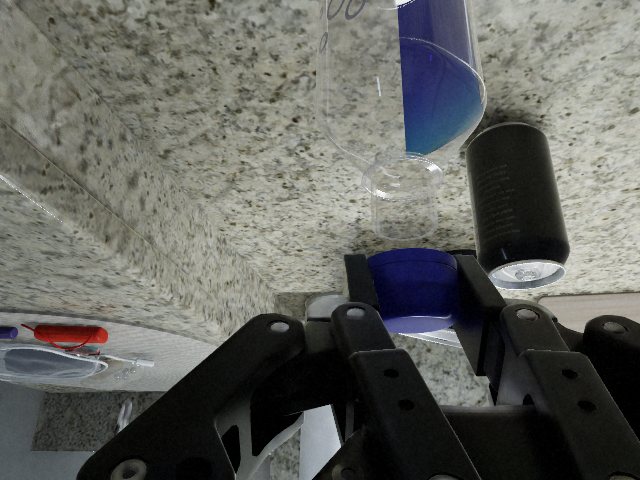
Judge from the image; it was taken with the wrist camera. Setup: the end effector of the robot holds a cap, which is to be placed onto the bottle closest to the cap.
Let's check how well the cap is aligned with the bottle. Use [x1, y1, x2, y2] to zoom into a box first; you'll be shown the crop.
[240, 90, 530, 380]
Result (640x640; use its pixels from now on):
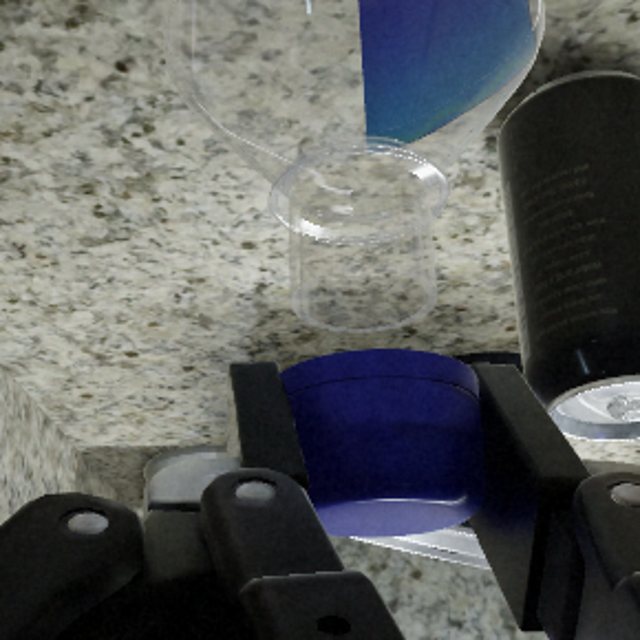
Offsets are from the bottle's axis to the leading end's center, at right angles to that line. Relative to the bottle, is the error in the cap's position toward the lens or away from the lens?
Toward the lens
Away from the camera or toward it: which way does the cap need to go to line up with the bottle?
away
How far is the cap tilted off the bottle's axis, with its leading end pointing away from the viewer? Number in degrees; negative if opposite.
-3.5
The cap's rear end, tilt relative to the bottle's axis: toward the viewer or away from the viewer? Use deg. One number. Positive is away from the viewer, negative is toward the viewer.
3.5
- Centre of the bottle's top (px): [363, 301]
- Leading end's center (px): [371, 385]
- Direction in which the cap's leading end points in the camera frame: [0.01, -0.92, 0.38]
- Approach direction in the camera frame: [0.02, -0.90, 0.43]
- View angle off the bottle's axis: 62.9°
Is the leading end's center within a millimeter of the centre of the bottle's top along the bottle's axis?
No
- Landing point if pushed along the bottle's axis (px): [362, 232]
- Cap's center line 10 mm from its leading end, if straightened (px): [375, 450]
